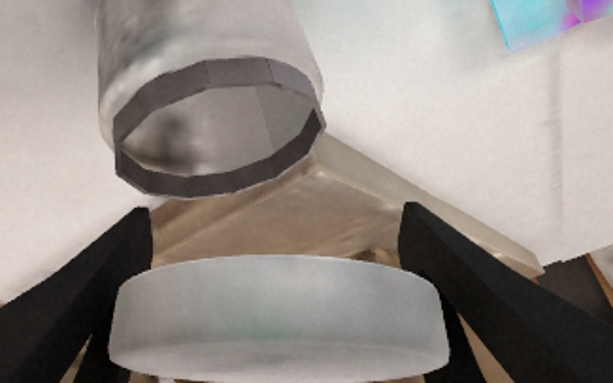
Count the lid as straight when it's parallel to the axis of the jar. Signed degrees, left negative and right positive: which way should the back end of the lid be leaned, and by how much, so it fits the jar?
+14.1°
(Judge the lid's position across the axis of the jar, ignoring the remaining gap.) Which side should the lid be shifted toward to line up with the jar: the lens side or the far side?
the far side
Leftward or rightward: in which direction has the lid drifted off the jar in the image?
Rightward
